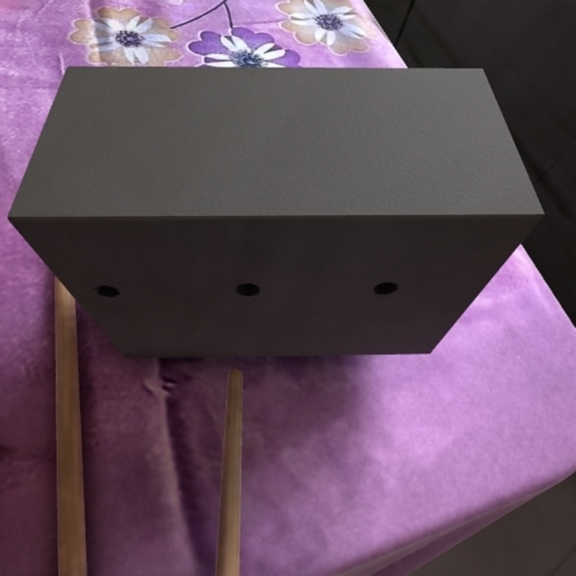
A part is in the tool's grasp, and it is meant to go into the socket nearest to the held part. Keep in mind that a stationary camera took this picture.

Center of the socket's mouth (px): (247, 289)
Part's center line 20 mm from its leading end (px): (232, 444)
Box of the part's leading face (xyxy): [228, 367, 242, 371]
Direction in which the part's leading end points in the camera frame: [-0.02, -0.86, 0.50]
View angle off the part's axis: 71°
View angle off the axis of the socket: 60°
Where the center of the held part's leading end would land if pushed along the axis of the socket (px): (238, 302)

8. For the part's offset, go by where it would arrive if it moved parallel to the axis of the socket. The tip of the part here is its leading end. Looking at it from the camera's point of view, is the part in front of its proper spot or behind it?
behind

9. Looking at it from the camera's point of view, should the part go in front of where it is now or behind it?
front
